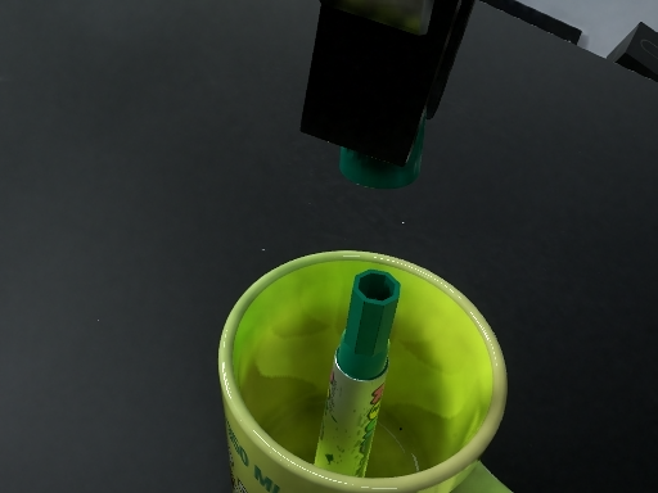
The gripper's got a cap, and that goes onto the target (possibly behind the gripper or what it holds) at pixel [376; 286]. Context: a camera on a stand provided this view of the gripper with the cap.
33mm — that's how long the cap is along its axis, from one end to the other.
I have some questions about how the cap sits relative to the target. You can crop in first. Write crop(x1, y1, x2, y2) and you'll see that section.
crop(210, 40, 480, 310)
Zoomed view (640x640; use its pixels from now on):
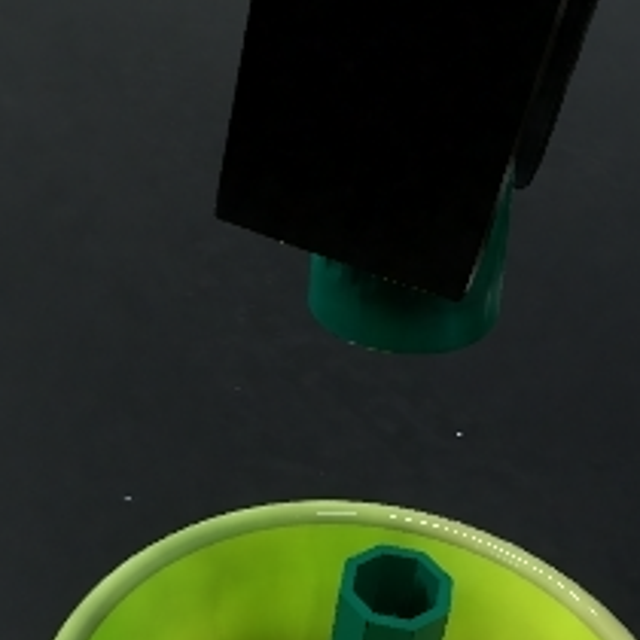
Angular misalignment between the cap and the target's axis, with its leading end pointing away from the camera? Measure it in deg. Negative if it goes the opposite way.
-3
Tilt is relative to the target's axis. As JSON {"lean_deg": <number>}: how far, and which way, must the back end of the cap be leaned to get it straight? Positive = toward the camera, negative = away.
{"lean_deg": 3}
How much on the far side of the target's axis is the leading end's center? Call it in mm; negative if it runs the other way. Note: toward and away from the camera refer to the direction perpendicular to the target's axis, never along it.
-1
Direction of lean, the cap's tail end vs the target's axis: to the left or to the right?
Left
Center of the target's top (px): (396, 585)
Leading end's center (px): (404, 306)
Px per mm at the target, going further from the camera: 6.5
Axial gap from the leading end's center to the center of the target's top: 37 mm
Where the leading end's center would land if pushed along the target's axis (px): (355, 584)
